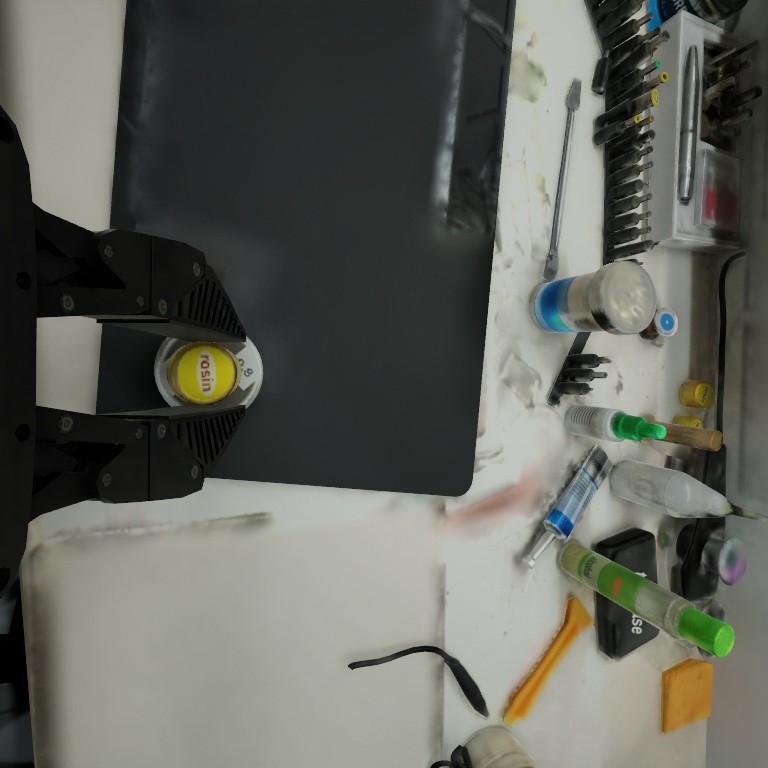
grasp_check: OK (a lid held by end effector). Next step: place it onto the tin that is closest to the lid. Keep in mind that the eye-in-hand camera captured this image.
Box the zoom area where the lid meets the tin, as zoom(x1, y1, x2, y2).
zoom(130, 300, 290, 460)
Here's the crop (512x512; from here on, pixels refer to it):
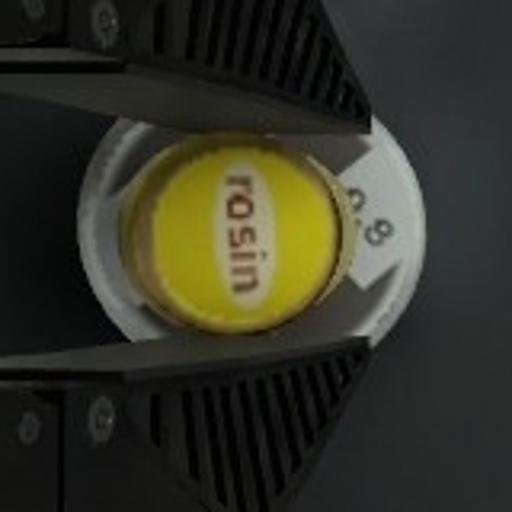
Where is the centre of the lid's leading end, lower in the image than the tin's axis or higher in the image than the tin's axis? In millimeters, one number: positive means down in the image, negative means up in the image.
-0.3
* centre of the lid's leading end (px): (226, 234)
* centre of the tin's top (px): (267, 232)
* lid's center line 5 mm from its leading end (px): (236, 234)
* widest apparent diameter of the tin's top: 171 px
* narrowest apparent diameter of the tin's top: 158 px
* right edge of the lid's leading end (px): (326, 233)
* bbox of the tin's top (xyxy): [179, 153, 350, 311]
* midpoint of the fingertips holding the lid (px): (280, 234)
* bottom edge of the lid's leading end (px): (228, 334)
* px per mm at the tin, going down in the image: 5.9
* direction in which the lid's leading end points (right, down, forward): [-0.64, -0.01, 0.77]
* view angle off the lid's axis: 17 degrees
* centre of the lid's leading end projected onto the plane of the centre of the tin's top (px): (227, 231)
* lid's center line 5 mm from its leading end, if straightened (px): (225, 235)
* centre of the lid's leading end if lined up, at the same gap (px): (270, 235)
